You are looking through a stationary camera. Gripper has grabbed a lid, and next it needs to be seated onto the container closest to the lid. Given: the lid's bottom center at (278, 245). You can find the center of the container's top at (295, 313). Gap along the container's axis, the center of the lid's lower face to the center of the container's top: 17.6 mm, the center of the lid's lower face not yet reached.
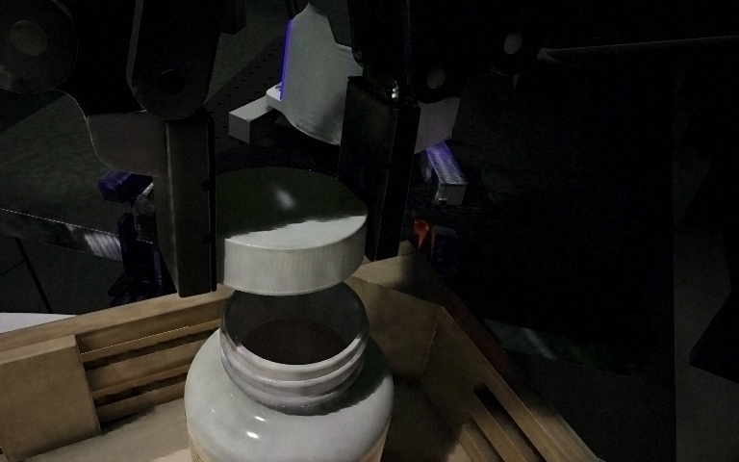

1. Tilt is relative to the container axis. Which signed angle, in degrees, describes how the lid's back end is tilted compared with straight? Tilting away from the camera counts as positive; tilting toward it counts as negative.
+7°
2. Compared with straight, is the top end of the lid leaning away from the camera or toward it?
Away
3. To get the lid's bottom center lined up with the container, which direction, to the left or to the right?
right
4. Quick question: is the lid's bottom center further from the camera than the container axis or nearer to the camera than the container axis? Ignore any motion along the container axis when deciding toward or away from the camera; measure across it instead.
further
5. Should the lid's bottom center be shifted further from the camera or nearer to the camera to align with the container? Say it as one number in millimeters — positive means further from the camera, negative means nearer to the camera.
-4.4
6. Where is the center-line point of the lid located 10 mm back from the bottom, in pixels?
(280, 206)
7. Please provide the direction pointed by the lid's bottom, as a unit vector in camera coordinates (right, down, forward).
[-0.11, 0.87, 0.49]
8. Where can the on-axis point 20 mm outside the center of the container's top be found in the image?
(299, 249)
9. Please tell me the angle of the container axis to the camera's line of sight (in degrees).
45°
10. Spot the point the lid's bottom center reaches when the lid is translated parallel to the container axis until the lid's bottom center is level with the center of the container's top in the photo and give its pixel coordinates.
(276, 300)
